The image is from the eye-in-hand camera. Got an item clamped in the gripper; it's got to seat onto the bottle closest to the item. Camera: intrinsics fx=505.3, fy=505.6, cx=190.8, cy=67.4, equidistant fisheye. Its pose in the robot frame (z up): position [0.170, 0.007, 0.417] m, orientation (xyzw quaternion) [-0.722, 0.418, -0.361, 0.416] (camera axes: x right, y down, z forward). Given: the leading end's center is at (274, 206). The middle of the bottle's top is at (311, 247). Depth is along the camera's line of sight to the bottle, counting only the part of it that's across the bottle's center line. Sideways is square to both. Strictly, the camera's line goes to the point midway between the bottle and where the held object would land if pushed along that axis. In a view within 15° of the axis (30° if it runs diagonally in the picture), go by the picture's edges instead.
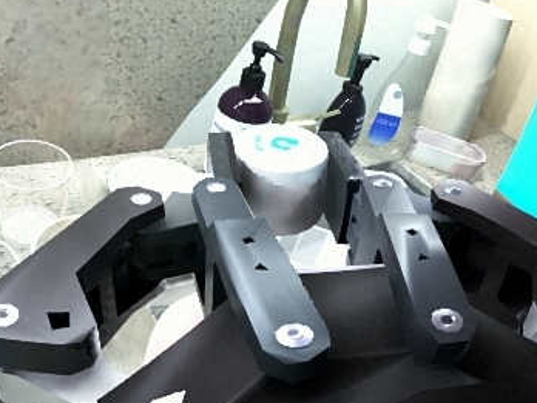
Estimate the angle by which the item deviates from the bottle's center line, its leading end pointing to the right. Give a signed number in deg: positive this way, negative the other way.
9
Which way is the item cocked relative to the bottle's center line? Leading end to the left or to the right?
Right
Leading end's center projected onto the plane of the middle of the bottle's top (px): (263, 237)
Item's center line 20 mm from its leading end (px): (280, 154)
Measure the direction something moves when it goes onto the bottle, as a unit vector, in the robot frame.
[0.00, 0.00, -1.00]
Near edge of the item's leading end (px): (260, 235)
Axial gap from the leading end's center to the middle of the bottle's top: 14.2 mm
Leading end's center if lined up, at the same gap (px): (324, 217)
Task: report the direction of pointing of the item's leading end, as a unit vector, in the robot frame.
[0.02, -0.16, -0.99]
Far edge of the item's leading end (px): (285, 180)
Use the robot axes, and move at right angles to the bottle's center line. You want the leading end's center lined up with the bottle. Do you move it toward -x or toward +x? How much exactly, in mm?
+x, 3.8 mm
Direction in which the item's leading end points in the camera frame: [-0.02, 0.93, 0.36]
